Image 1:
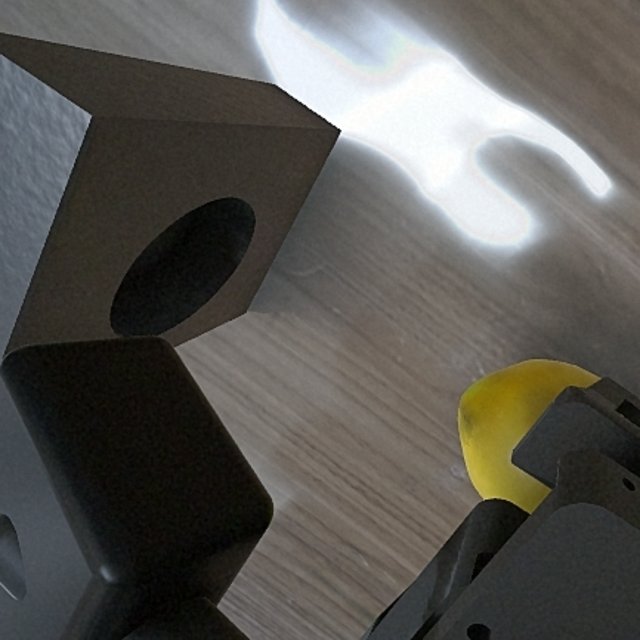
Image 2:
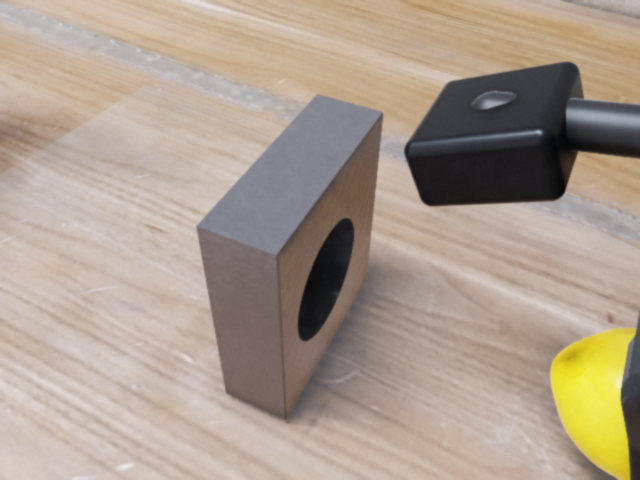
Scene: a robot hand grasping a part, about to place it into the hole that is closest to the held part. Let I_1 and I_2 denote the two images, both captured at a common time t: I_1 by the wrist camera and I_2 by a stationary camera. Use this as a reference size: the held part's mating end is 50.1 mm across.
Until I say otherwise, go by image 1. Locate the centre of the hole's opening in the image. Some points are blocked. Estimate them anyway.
[191, 268]

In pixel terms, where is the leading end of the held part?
[462, 396]

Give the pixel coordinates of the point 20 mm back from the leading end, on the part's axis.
[513, 424]

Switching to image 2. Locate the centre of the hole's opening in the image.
[327, 279]

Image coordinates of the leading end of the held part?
[553, 360]

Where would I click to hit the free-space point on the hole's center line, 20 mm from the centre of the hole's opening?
[374, 297]

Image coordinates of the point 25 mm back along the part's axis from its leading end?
[617, 393]

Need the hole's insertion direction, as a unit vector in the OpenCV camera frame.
[-0.90, -0.32, 0.30]

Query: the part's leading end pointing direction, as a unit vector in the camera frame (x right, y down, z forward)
[-0.88, -0.45, 0.17]

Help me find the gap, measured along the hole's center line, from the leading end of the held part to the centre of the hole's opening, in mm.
90 mm

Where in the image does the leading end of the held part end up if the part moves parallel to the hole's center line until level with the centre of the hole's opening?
[336, 280]

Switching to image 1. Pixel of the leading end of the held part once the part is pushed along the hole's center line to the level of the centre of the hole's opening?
[226, 237]

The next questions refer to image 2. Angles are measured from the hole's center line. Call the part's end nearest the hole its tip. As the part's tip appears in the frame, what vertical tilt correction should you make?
Tip tilted down

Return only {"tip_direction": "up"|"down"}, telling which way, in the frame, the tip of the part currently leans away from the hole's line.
{"tip_direction": "up"}

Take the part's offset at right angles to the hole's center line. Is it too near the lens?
No

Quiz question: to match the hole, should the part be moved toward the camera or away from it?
Toward it

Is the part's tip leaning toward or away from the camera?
It's leaning toward the camera.

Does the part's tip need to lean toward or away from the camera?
It needs to lean away from the camera.
